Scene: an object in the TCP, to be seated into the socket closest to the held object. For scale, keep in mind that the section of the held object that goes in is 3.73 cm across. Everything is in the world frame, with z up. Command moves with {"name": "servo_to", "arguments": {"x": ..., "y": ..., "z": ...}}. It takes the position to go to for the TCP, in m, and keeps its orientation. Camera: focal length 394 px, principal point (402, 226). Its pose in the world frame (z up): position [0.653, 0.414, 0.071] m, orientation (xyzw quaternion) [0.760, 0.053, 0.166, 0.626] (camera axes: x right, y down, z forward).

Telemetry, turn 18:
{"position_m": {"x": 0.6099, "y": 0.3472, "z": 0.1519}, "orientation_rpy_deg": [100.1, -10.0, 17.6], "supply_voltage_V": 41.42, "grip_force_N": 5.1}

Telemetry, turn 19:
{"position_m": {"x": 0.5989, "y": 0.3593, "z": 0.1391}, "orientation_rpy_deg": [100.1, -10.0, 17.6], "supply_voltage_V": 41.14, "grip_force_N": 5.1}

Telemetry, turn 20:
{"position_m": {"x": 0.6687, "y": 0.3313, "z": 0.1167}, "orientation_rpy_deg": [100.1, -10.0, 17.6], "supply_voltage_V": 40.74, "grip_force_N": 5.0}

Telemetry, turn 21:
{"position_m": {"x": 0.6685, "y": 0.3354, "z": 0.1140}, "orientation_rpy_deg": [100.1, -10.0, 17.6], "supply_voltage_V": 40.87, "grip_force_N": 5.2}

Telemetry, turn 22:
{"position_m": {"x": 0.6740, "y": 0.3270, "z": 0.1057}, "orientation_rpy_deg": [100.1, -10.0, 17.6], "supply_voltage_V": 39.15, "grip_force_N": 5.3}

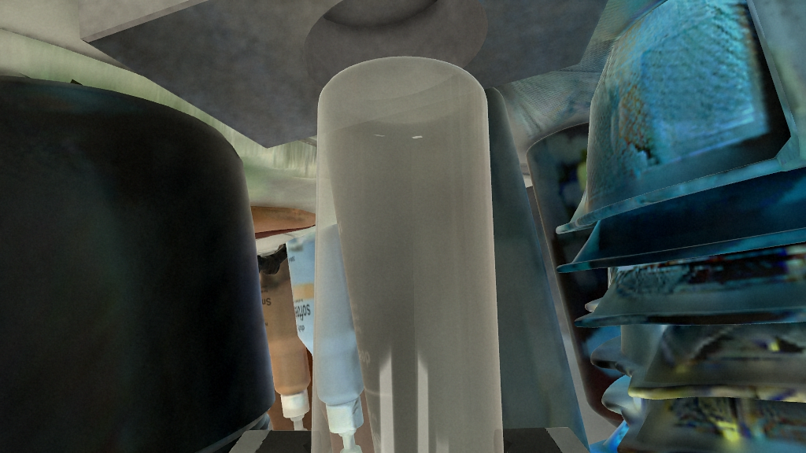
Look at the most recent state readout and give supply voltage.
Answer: 39.15 V
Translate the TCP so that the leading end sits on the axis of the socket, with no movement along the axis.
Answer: {"name": "servo_to", "arguments": {"x": 0.6723, "y": 0.3325, "z": 0.1057}}
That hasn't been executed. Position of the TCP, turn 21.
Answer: {"x": 0.6685, "y": 0.3354, "z": 0.1140}
